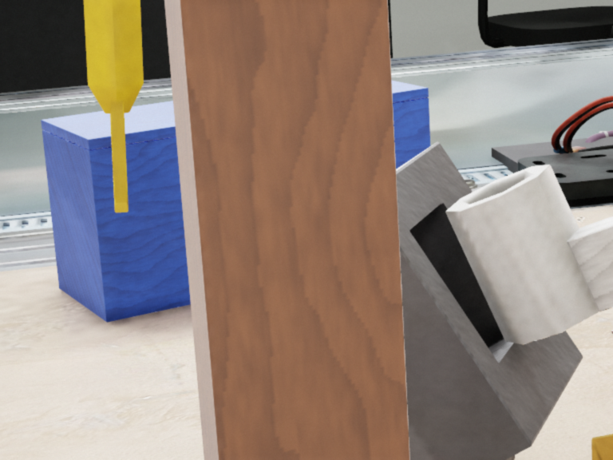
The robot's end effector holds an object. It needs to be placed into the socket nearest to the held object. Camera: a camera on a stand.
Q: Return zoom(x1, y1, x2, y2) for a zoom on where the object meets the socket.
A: zoom(233, 80, 613, 460)
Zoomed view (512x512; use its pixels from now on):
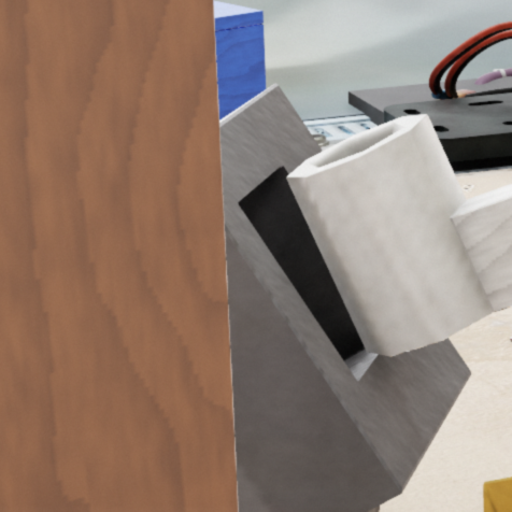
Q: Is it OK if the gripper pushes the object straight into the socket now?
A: Not yet. Tilt the object's tail end 11 deg toward the top of the picture and 5 deg away from the viewer, pivoting on its leading end. Then guide it straight in.
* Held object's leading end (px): (336, 255)
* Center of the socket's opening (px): (318, 269)
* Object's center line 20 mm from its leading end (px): (417, 227)
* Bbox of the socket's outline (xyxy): [237, 164, 394, 381]
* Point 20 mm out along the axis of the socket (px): (393, 224)
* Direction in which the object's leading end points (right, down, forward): [-0.79, 0.31, 0.53]
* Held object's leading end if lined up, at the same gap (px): (338, 257)
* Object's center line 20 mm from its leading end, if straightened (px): (411, 209)
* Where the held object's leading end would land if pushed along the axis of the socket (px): (317, 267)
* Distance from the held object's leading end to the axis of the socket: 0.7 mm
